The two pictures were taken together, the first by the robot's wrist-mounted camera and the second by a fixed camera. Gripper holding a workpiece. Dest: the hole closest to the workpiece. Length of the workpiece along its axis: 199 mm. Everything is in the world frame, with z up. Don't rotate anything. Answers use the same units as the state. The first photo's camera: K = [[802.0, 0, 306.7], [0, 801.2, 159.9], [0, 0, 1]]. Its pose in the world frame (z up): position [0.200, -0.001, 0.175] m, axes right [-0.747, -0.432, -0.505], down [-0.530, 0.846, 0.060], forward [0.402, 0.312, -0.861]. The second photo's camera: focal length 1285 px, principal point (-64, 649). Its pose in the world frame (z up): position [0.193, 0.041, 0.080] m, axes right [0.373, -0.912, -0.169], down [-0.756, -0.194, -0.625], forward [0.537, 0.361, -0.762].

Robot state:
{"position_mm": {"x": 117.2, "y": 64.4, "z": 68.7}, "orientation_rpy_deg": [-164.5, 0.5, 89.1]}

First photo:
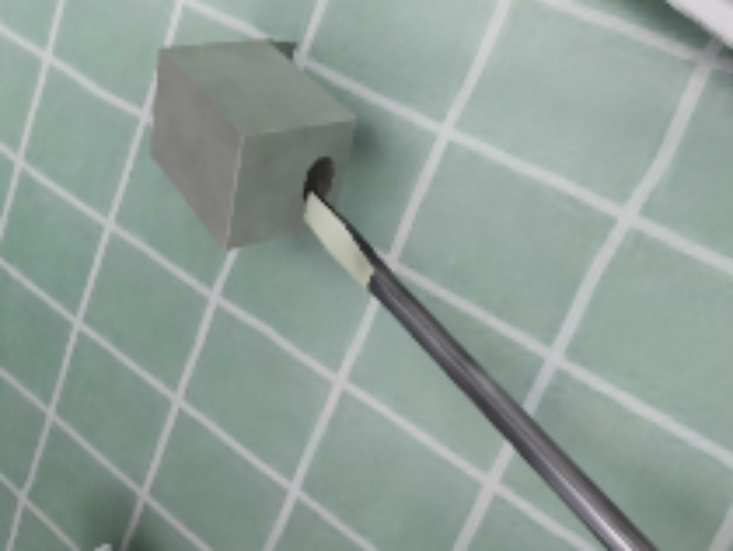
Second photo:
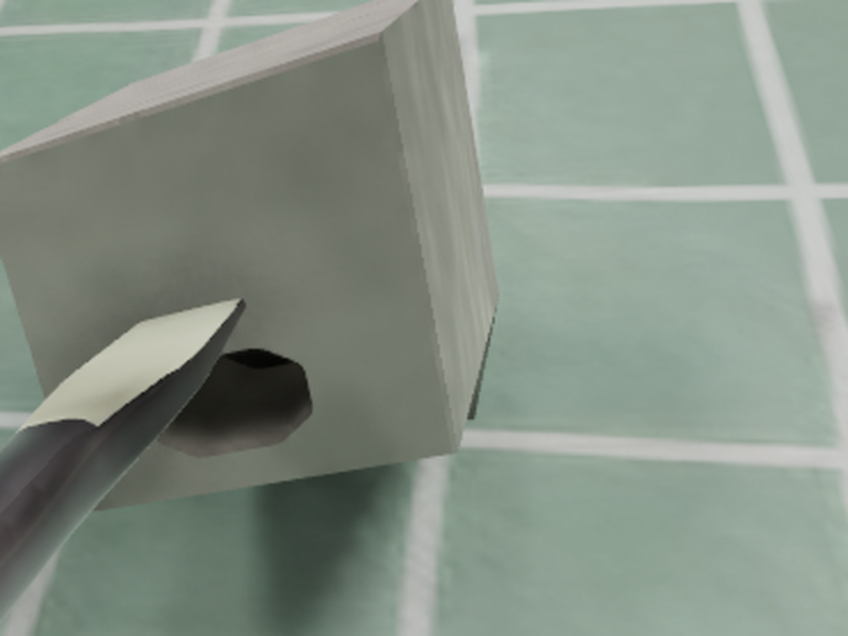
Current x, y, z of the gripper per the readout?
{"x": 117.2, "y": 64.4, "z": 68.7}
